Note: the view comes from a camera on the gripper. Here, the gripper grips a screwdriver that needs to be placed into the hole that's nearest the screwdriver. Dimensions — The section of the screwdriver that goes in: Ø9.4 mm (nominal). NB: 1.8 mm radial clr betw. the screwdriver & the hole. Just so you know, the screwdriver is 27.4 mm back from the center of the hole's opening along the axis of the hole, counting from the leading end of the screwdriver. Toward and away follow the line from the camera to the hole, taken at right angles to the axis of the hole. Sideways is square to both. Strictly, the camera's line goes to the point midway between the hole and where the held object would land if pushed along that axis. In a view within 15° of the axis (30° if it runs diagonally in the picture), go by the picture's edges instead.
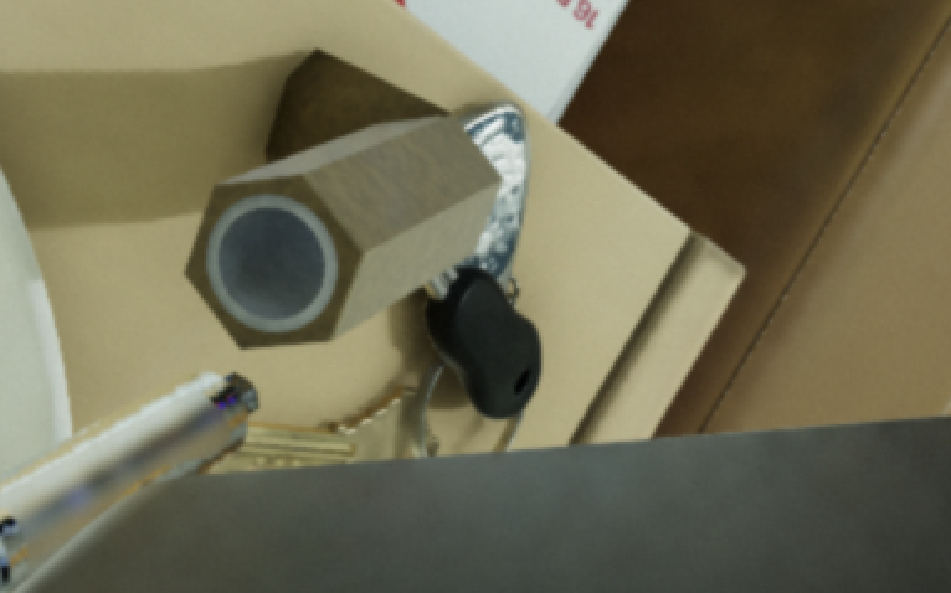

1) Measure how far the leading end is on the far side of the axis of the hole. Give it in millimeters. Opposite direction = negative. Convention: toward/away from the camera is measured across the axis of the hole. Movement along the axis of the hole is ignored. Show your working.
Leading end at (251,388), hole at (271,263)
Gap along the axis ≈ 27.4 mm
Pushed straight in, it lands at (340,333)
Its miss has a component of 27.1 px toward the camera
Scale that way ≈ 8.18 px/mm
Offset = 27.1 / 8.18 = 3.3 mm
Final answer: -3.3
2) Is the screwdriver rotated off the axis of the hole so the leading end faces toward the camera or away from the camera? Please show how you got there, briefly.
Leading end at (251,388)
30 mm back along its center line: (116,471)
If it were straight, that would be at (128,464)
The difference has a component of 13.9 px away from the camera
At about 9.82 px/mm, that's 13.9 / 9.82 = 1.4 mm
Its back end leans asin(1.4 / 30) = 3° that way, so its leading end points toward the camera
Final answer: toward
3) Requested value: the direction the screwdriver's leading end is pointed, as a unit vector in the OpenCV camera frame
[0.43, -0.19, 0.88]
